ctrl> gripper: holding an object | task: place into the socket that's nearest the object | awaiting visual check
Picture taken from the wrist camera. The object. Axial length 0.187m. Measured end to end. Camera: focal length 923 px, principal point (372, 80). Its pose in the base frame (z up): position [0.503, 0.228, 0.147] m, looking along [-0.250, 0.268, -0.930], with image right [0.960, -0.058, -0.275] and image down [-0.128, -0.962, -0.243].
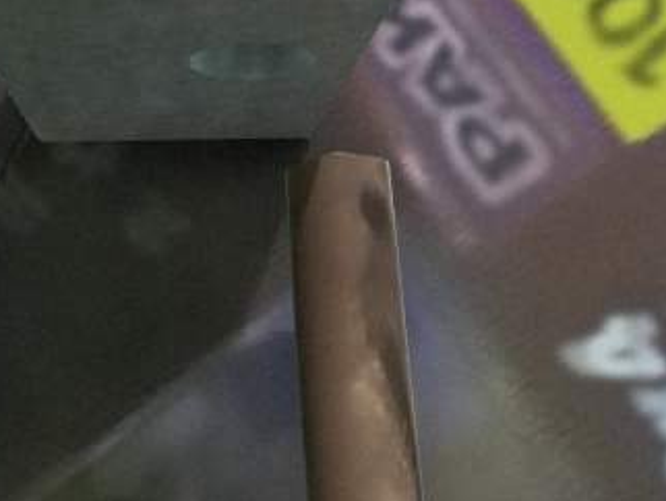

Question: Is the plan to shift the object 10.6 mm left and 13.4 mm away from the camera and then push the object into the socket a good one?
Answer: No. That move goes the wrong way. Move the object 10.6 mm left and 13.4 mm towards the camera. Then slide it straight in.
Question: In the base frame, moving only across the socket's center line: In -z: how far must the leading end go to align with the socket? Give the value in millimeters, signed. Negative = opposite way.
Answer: -16.2
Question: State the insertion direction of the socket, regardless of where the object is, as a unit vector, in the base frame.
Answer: [0.00, 1.00, 0.00]
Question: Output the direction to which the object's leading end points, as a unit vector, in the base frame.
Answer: [-0.01, 1.00, 0.00]
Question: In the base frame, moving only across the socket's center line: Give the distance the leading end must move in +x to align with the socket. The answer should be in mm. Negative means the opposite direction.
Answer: -5.4
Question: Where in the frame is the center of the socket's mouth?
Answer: (253, 62)
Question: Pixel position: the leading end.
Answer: (338, 151)
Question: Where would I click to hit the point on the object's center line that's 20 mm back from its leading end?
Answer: (347, 302)
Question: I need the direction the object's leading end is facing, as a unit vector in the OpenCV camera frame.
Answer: [-0.07, -0.96, 0.27]
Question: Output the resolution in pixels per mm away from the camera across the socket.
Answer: 2.4
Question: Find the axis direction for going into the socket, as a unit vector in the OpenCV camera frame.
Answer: [-0.06, -0.96, 0.27]
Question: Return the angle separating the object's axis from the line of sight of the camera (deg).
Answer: 79
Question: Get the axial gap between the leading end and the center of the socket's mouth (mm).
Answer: 9.0
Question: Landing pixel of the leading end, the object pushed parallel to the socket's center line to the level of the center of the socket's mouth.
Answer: (335, 87)
